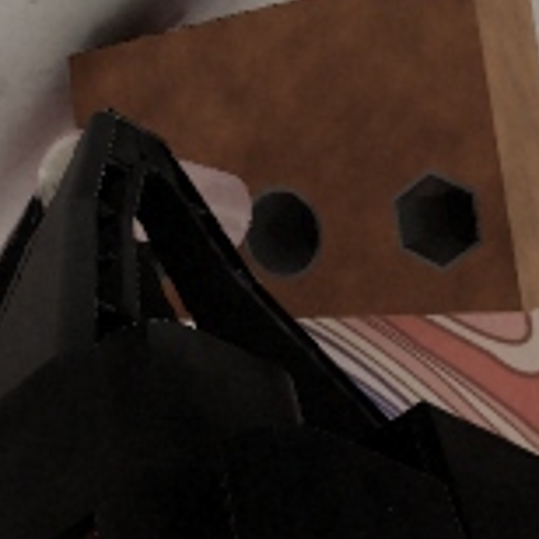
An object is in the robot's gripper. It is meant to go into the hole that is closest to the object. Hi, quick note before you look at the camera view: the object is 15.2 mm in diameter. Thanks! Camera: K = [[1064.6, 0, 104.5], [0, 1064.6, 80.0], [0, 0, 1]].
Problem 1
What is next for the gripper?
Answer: Swing the object's back end 15° toward the bottom of the picture and 5° nearer to the camera, pivoting on its leading end. Move the object 5.1 mm toward the bottom of the picture and 7.4 mm further from the camera. Then slide it straight in.
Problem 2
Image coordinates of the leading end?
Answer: [219, 214]
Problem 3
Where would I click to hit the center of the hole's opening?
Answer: [281, 233]
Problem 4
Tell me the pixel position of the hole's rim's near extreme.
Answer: [317, 228]
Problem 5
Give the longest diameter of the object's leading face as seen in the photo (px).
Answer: 85 px
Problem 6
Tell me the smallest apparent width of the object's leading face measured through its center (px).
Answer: 62 px
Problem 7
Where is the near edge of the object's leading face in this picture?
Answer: [251, 208]
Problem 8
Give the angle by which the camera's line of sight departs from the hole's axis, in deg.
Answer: 32°
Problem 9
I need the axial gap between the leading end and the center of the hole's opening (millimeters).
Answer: 31.0 mm
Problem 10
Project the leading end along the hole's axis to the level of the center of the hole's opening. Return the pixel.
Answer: [308, 203]
